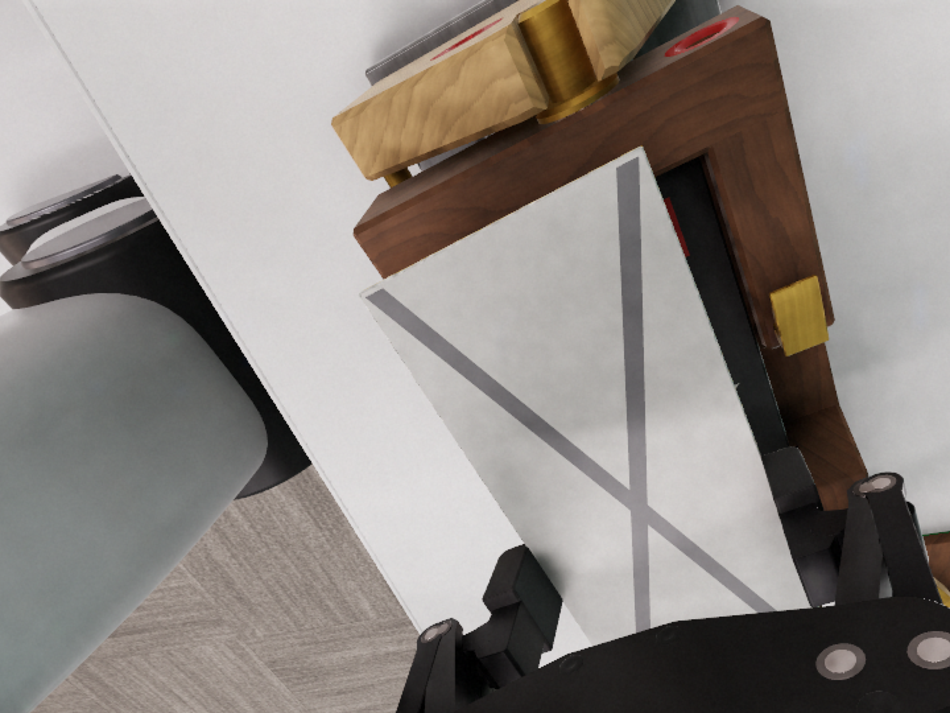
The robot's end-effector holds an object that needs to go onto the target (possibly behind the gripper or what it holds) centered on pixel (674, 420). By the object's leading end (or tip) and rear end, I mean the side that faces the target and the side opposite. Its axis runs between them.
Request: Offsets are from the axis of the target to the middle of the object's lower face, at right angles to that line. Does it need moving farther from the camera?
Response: Yes.
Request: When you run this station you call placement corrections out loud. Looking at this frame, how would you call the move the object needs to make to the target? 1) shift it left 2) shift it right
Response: 2
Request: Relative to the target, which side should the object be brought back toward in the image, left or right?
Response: Right
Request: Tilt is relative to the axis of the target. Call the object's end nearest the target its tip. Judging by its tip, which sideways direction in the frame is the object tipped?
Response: Right
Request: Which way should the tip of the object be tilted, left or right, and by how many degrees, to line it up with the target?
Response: Left, 3 degrees
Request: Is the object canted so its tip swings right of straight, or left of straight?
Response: Right
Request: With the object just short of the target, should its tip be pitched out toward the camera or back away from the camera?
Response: Out toward the camera
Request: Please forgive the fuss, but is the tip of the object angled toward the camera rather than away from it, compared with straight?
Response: No
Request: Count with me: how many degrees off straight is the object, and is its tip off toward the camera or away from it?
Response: 8 degrees, away from the camera.
